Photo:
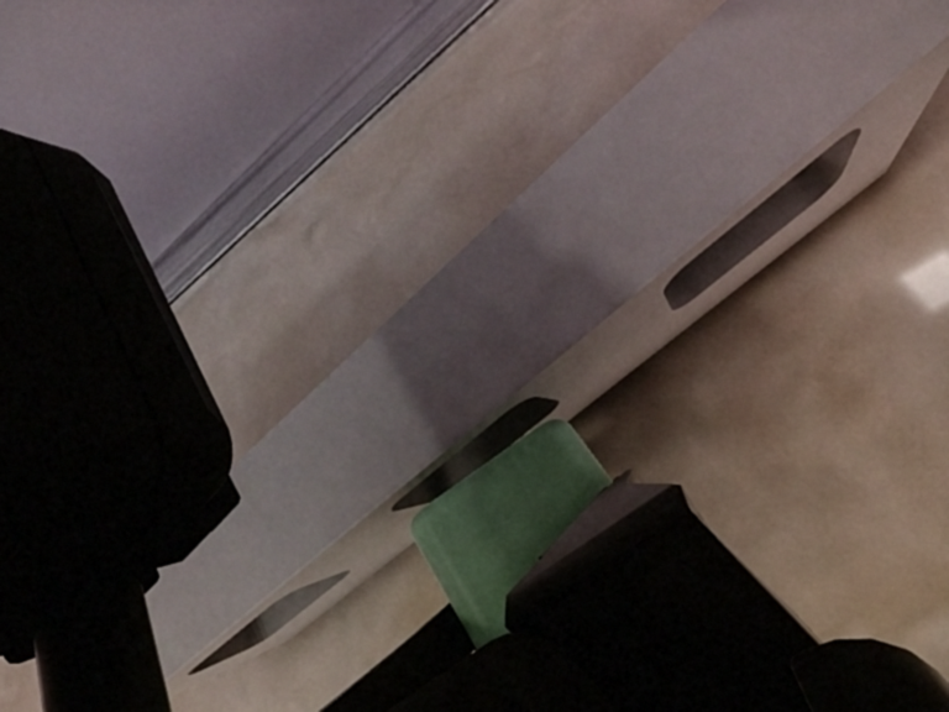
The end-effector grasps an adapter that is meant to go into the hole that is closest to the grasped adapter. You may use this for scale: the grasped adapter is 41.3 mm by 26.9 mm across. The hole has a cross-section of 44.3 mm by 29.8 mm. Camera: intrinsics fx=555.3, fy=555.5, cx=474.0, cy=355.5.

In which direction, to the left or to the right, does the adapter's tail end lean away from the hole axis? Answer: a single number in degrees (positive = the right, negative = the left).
0
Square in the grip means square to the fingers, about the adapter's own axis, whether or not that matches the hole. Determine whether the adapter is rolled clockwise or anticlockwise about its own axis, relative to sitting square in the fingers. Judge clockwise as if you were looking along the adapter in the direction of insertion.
clockwise
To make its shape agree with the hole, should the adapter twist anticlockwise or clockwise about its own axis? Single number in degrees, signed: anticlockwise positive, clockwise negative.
+16
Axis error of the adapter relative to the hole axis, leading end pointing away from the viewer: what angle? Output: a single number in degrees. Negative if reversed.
0
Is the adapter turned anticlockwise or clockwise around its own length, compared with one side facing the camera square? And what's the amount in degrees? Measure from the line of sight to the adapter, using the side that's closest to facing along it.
anticlockwise, 5 degrees
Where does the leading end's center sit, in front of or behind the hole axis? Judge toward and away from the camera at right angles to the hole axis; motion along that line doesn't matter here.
in front
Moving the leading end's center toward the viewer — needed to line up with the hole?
no
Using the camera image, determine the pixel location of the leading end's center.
[489, 471]
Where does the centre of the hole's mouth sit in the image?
[478, 454]
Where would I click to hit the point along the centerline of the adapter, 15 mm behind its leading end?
[527, 528]
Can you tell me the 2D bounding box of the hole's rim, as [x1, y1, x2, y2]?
[380, 395, 565, 514]
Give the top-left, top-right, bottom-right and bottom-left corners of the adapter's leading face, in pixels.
[400, 520], [557, 409], [563, 430], [433, 522]
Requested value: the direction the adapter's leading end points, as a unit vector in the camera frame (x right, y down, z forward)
[-0.54, -0.76, 0.36]
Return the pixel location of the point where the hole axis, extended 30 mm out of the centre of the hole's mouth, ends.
[551, 565]
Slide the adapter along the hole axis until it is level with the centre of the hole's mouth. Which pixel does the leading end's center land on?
[475, 450]
